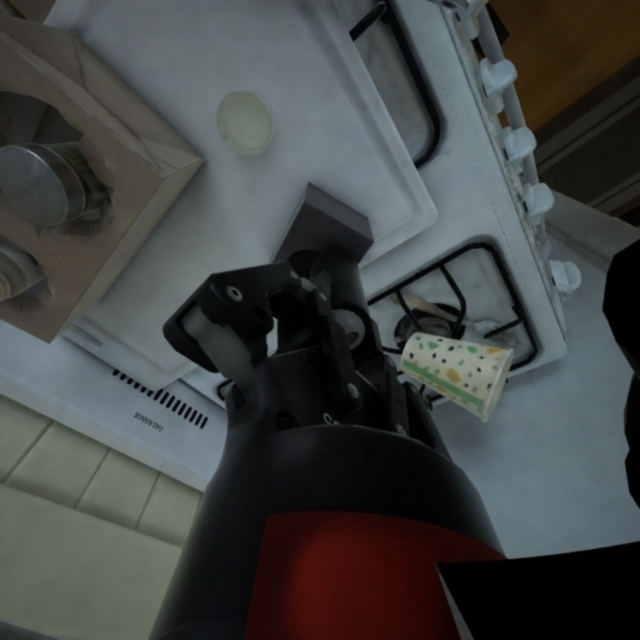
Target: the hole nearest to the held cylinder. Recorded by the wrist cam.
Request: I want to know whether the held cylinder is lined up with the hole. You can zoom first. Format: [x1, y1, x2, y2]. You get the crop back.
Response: [240, 200, 420, 380]
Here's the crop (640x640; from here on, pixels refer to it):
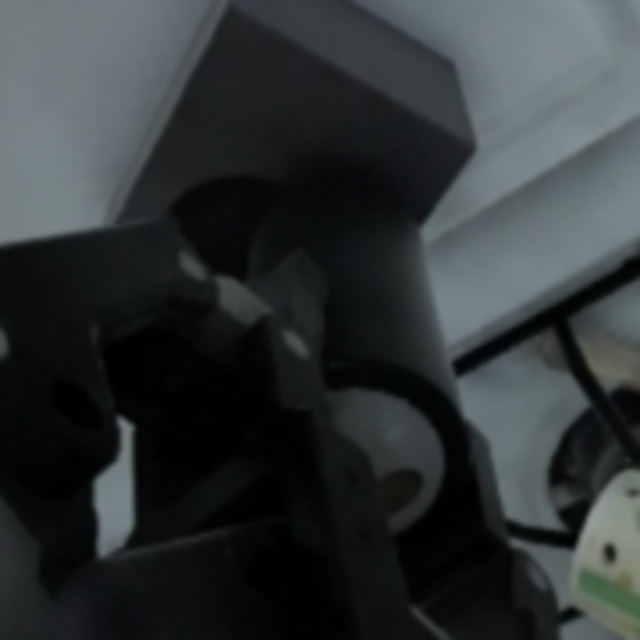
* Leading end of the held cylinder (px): (337, 266)
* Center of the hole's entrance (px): (244, 263)
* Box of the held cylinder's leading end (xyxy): [249, 178, 426, 346]
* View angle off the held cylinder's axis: 20.2°
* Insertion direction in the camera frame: [0.03, -0.60, 0.80]
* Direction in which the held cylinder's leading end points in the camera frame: [0.03, -0.48, 0.88]
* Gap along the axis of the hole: 4.2 mm
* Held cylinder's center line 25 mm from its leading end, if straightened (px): (338, 322)
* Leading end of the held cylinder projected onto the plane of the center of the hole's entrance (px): (337, 257)

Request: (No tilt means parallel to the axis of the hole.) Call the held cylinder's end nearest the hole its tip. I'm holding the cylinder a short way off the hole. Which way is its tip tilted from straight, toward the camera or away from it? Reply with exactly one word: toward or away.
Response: away

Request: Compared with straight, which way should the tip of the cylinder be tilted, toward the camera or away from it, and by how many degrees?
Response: Toward the camera, 8.5°

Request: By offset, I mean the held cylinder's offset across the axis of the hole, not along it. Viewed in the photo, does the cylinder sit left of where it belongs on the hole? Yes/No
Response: No

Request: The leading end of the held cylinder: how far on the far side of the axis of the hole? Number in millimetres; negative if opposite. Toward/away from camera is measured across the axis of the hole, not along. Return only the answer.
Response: -3.0

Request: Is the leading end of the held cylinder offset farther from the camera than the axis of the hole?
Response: No
